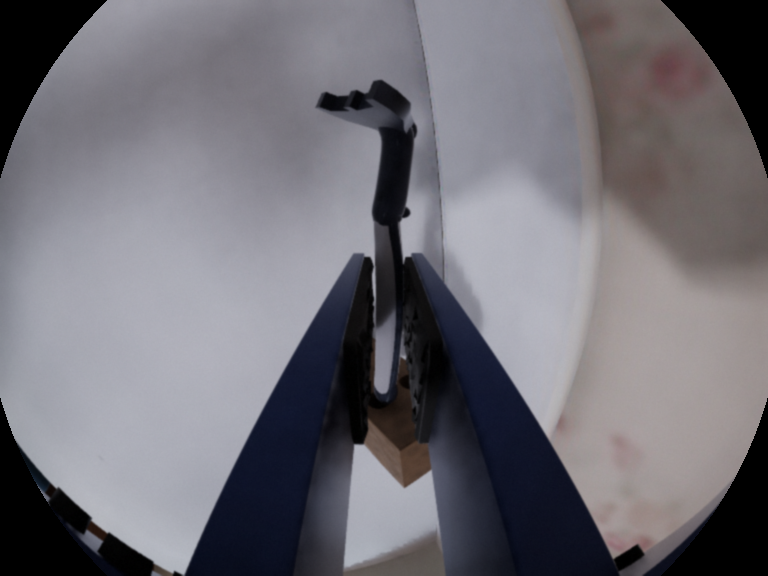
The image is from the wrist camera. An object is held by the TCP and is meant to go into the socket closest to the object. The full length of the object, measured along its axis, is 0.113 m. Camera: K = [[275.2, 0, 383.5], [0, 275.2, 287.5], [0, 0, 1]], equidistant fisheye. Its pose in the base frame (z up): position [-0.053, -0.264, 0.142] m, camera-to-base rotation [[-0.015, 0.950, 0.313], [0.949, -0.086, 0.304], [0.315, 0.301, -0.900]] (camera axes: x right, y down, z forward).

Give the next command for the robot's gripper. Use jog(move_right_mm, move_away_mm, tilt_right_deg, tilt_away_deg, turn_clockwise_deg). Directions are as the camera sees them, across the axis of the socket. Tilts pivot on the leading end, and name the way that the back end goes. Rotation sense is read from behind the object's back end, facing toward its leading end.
jog(-3.5, 0.8, -5, 15, 0)
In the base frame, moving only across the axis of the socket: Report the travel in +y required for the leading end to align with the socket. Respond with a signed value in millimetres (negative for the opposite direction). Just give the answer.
-3.3
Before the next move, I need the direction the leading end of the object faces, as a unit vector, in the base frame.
[0.96, 0.10, -0.27]
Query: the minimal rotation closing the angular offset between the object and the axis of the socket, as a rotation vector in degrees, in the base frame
[2, -15, 1]
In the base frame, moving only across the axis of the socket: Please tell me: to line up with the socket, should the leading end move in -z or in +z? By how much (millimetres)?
1.5 mm -z
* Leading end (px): (385, 397)
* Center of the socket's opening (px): (378, 399)
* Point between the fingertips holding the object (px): (387, 292)
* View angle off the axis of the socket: 47°
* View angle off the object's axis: 32°
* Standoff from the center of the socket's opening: 1.8 mm
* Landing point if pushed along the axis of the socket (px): (386, 400)
